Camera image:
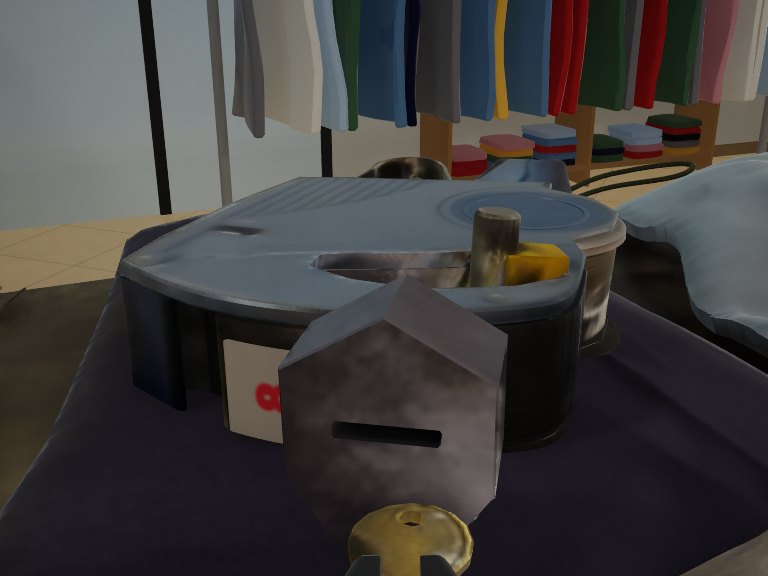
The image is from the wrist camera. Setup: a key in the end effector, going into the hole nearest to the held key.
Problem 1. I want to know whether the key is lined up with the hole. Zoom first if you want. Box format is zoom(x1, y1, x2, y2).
zoom(240, 246, 570, 576)
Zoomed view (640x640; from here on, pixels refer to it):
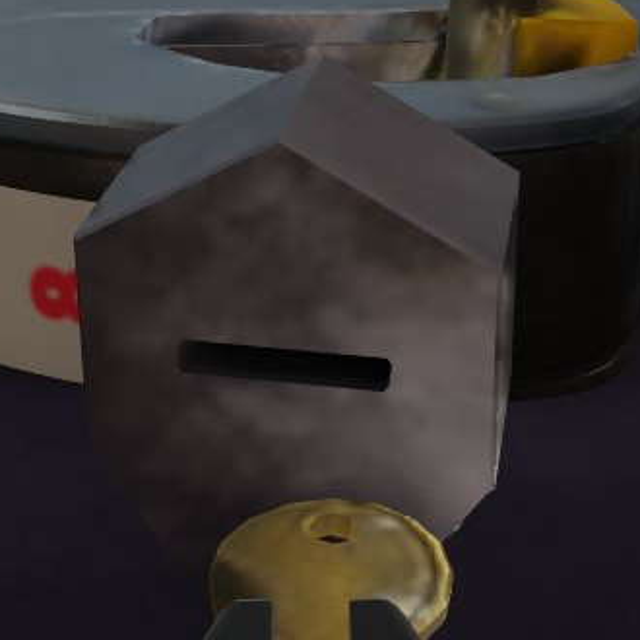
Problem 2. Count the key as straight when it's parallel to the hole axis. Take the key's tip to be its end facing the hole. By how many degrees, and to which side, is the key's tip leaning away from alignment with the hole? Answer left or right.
9 degrees, left
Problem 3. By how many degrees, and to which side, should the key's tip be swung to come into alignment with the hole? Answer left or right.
9 degrees, right
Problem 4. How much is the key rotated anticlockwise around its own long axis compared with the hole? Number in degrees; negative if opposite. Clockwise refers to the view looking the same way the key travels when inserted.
1
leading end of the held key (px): (329, 506)
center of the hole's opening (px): (282, 365)
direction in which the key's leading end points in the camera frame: [0.05, -0.36, 0.93]
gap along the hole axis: 17.4 mm
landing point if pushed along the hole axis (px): (362, 395)
